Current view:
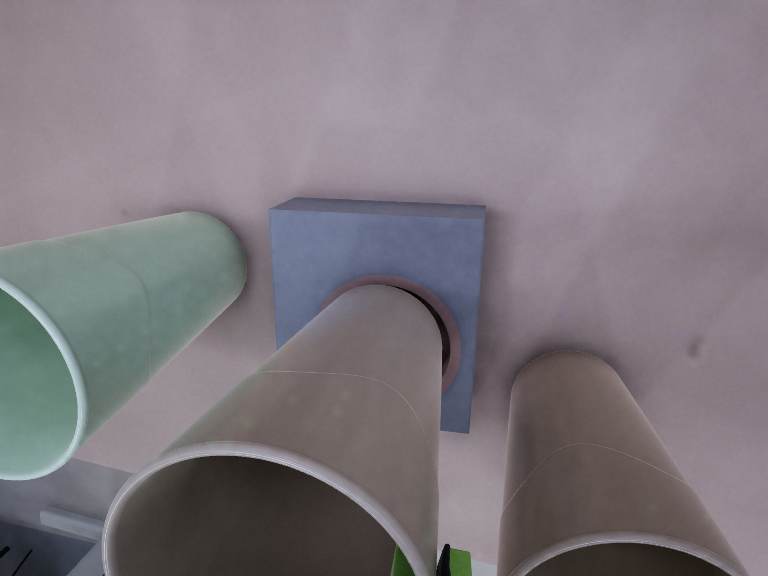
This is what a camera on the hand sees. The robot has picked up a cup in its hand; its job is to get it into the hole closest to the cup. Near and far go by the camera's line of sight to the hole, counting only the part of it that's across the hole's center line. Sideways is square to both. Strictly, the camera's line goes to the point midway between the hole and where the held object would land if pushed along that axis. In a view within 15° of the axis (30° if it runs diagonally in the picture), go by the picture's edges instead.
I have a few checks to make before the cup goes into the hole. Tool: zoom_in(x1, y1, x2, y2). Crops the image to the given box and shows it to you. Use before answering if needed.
zoom_in(120, 156, 540, 576)
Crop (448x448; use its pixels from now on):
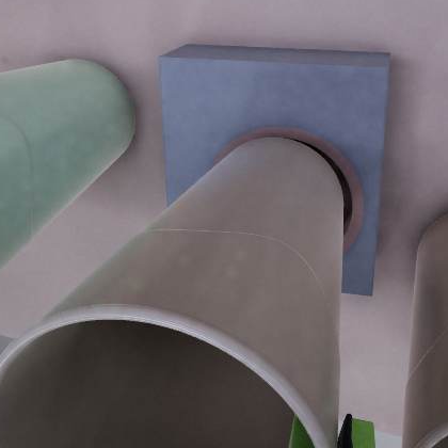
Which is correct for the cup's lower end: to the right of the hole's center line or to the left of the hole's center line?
Left
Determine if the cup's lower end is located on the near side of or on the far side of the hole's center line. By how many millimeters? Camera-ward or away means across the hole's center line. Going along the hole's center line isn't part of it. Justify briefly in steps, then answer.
Leading end at [277, 199], hole at [283, 203]
Gap along the axis ≈ 5.3 mm
Pushed straight in, it lands at [279, 194]
Its miss has a component of 6.1 px to the near side
Scale that way ≈ 1.75 px/mm
Offset = 6.1 / 1.75 = 3.5 mm
Answer: 3.5 mm to the near side
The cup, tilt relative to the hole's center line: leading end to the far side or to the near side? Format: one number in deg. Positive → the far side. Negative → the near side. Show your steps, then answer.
If it were straight, the cup would be seen about 27° from end-on
It's seen about 27° from end-on
Its tail end leans 27 - 27 = 0°
Answer: 0
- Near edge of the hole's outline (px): [310, 144]
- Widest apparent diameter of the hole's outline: 138 px
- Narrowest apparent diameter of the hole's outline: 123 px
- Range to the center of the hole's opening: 29.0 cm
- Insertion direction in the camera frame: [0.19, -0.32, 0.93]
